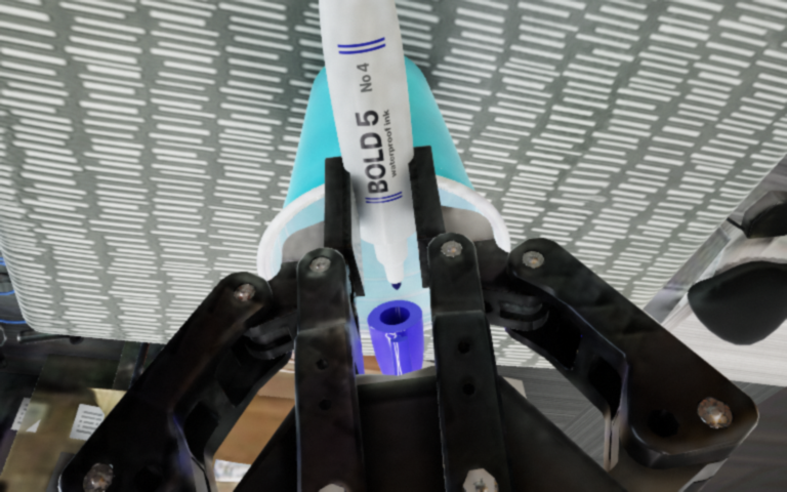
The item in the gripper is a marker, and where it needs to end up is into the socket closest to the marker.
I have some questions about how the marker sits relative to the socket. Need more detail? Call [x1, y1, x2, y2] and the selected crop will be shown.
[320, 230, 450, 360]
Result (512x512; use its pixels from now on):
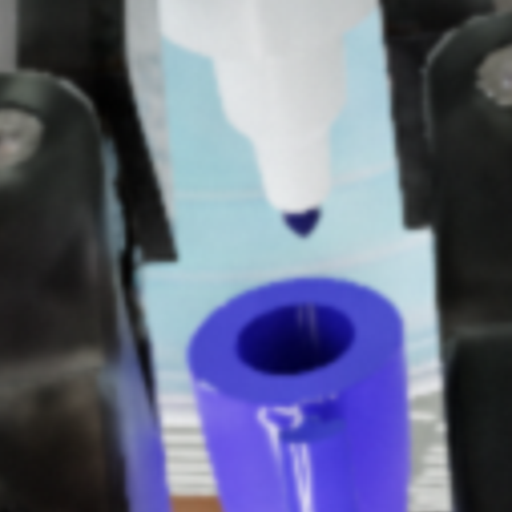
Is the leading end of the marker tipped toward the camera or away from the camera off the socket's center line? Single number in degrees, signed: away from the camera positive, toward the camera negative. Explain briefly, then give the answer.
Leading end at [305, 235]
30 mm back along its center line: [277, 49]
If it were straight, that would be at [276, 19]
The difference has a component of 28.2 px toward the camera
At about 8.12 px/mm, that's 28.2 / 8.12 = 3.5 mm
Its tail end leans asin(3.5 / 30) = 7° that way, so its leading end points away from the camera
Answer: +7
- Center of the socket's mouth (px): [294, 340]
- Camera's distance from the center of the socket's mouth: 23.7 cm
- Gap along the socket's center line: 16.5 mm
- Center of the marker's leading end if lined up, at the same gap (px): [280, 238]
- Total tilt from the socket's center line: 7 degrees
